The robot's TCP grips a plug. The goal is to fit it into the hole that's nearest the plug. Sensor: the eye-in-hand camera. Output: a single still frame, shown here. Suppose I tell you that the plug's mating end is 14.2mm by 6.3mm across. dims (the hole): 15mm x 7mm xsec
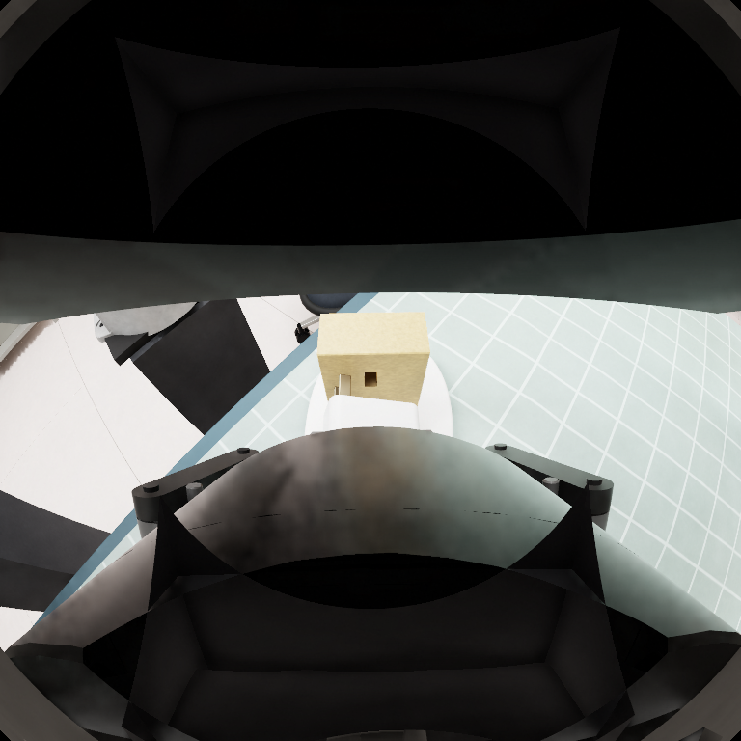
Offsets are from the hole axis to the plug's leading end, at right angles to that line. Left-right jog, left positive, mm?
-15 mm

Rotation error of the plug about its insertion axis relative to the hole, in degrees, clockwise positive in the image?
+16

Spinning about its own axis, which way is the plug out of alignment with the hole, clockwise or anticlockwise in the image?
It's out clockwise.

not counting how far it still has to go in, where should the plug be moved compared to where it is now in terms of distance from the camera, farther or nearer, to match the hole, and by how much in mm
farther, 4 mm

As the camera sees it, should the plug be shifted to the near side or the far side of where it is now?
the far side

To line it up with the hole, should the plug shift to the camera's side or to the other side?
the other side

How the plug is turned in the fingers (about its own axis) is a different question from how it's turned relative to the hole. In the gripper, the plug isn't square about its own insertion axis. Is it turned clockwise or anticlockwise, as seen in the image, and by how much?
clockwise, 16°

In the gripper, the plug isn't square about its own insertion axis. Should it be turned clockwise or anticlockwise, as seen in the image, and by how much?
anticlockwise, 16°

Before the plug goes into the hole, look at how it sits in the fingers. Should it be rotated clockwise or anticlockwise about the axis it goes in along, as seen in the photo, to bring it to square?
It should be rotated anticlockwise.
